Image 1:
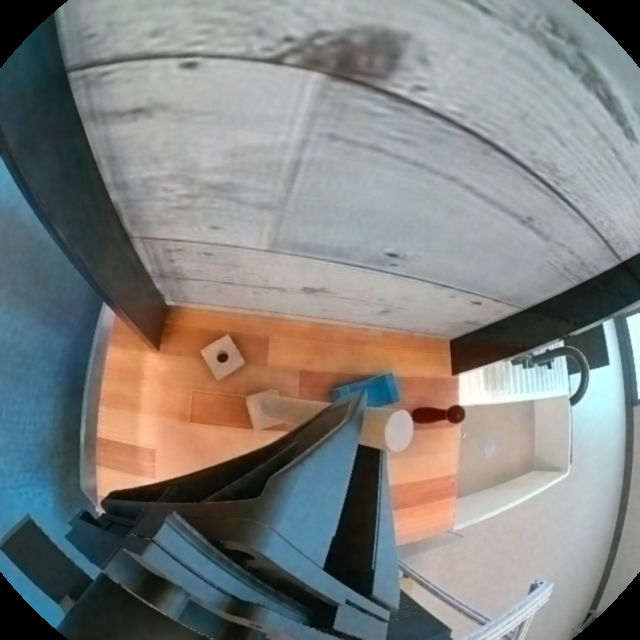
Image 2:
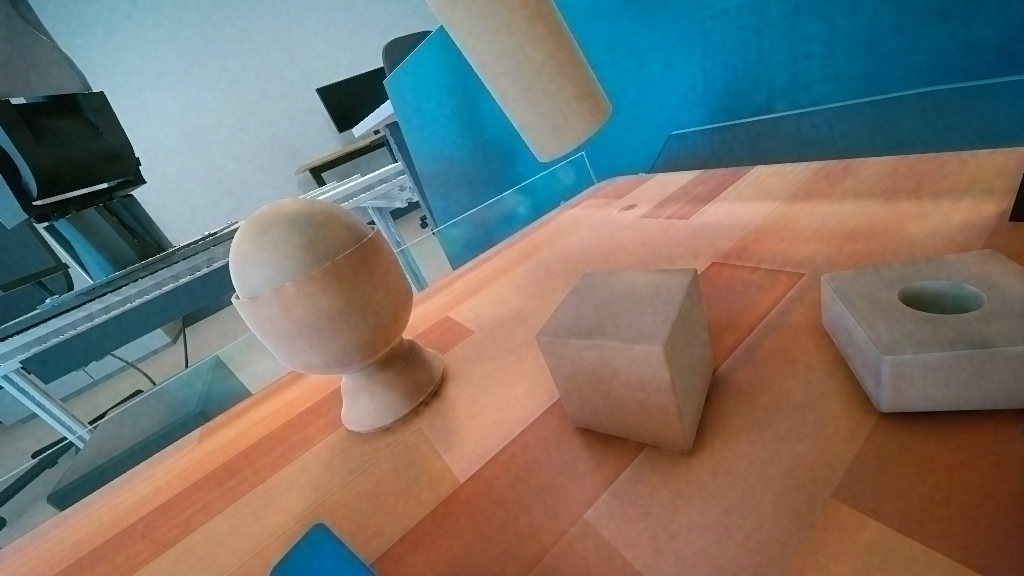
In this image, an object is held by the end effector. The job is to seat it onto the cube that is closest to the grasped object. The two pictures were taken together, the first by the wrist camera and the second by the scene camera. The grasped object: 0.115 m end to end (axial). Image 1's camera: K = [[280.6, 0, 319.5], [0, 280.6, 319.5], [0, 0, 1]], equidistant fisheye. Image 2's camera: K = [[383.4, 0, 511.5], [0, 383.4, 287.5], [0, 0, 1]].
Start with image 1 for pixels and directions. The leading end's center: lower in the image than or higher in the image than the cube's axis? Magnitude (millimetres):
3 mm higher
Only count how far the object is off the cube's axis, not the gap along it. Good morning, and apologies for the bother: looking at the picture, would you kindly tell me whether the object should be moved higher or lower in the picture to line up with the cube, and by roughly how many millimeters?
Lower, by 3 mm
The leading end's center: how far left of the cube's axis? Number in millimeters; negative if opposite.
0
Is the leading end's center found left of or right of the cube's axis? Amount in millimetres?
0 mm
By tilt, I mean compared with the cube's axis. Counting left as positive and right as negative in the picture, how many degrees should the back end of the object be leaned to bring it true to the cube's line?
17°
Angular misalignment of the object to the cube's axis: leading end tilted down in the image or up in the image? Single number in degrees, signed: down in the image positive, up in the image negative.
-4
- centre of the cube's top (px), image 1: x=265, y=409
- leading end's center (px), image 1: x=271, y=406
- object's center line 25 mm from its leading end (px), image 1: x=287, y=409
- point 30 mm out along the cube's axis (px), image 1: x=269, y=409
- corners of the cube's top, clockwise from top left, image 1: x=244, y=396, x=277, y=387, x=287, y=421, x=254, y=431
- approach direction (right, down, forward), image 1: [-0.27, 0.30, 0.91]
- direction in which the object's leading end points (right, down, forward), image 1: [-0.54, 0.20, 0.82]
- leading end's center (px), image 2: x=574, y=134
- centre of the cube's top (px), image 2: x=614, y=301
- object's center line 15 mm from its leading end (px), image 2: x=525, y=57
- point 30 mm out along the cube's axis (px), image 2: x=576, y=175
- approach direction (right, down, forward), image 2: [0.36, 0.83, 0.42]
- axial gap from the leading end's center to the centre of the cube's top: 38 mm
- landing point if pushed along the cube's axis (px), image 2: x=623, y=304
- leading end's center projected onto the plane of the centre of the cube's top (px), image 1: x=266, y=406
